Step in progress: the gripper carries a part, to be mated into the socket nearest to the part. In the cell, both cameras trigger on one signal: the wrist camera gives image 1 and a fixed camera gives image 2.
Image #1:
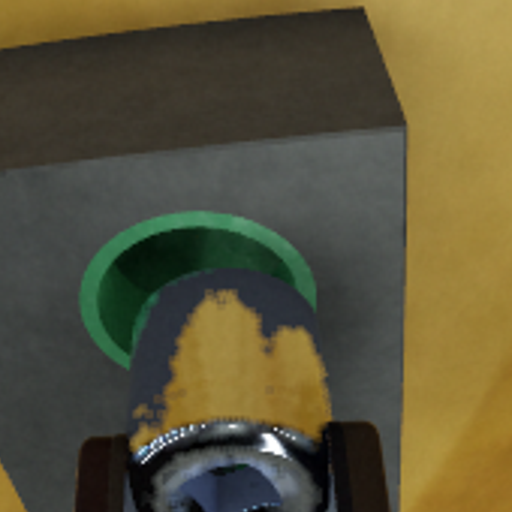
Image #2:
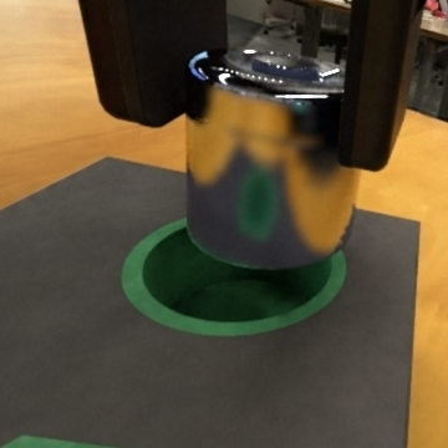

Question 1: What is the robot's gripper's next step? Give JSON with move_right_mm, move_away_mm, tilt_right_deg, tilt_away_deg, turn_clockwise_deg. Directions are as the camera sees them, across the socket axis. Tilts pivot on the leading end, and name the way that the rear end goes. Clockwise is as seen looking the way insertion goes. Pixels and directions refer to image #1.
{"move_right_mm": -4.1, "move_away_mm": 1.5, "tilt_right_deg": 1, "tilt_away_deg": 0, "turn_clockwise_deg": 0}
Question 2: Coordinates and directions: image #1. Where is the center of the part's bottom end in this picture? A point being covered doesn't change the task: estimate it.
(226, 336)
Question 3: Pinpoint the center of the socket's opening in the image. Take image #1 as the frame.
(198, 306)
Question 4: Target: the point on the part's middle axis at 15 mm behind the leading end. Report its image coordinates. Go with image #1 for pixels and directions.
(228, 416)
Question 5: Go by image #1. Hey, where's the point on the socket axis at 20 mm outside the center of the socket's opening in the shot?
(200, 407)
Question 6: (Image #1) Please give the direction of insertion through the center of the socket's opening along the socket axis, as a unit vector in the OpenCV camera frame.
[-0.13, -0.63, 0.77]
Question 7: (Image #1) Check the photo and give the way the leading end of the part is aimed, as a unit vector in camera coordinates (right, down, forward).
[-0.11, -0.63, 0.77]
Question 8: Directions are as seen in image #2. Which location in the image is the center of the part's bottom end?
(274, 224)
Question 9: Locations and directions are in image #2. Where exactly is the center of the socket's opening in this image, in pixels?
(245, 260)
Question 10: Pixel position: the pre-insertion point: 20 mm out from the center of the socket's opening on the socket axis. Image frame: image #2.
(253, 160)
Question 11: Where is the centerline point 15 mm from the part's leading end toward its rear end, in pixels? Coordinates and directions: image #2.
(281, 146)
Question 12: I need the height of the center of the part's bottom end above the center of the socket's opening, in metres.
0.008 m
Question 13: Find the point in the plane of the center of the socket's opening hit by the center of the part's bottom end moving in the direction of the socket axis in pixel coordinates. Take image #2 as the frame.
(271, 261)
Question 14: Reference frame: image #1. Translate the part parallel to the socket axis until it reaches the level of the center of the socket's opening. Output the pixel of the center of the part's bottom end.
(224, 298)
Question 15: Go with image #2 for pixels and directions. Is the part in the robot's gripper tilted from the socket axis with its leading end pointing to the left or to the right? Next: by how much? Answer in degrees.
Right, 1.1°
